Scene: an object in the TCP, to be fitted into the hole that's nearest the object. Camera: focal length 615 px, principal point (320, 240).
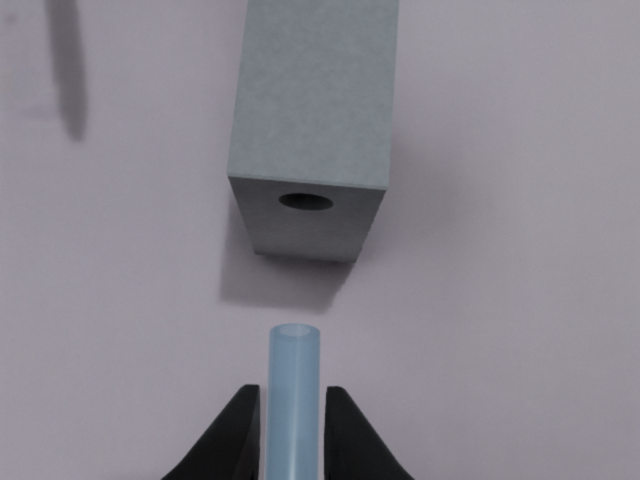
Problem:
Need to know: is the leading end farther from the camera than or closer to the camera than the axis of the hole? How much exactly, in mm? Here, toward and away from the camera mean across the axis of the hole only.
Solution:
Farther, 6.7 mm
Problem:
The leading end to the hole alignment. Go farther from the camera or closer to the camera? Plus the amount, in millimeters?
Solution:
Closer, 6.7 mm
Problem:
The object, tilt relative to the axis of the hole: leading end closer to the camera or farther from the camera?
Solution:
Farther
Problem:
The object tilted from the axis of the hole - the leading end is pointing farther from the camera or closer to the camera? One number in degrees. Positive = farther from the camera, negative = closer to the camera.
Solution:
16
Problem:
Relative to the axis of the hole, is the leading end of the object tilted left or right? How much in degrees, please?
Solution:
Left, 4 deg
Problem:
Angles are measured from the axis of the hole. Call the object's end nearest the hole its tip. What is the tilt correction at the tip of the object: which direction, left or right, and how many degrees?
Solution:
Right, 4°
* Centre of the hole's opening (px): (306, 202)
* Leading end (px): (294, 330)
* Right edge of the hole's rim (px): (333, 204)
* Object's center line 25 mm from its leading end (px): (291, 466)
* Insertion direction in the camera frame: [0.08, -0.97, 0.24]
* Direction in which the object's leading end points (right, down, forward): [0.00, -0.87, 0.50]
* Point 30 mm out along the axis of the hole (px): (291, 360)
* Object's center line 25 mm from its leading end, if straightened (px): (282, 467)
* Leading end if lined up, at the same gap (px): (294, 327)
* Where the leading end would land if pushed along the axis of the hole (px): (305, 211)
